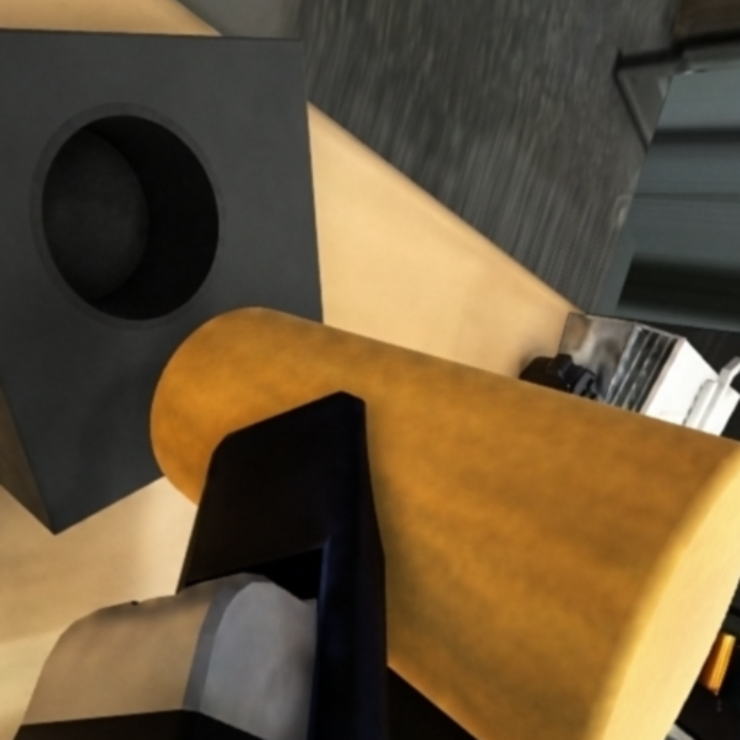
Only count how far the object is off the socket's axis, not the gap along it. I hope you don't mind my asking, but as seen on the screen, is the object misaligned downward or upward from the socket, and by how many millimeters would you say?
Downward, 29.1 mm

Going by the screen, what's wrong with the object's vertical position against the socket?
It's low

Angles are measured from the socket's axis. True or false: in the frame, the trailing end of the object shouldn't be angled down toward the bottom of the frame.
True

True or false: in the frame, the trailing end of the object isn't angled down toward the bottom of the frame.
False

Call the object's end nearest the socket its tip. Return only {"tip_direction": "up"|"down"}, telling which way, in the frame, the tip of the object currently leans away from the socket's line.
{"tip_direction": "up"}

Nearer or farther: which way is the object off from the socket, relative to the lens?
Farther

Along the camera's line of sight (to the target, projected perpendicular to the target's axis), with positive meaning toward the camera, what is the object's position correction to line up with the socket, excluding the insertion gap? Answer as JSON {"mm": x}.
{"mm": 10.9}

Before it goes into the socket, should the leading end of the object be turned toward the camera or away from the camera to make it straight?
toward

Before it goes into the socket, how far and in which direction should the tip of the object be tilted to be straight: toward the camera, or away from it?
6° toward the camera

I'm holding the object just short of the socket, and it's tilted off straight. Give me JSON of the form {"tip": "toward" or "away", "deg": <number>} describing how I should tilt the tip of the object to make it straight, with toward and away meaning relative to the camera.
{"tip": "toward", "deg": 6}
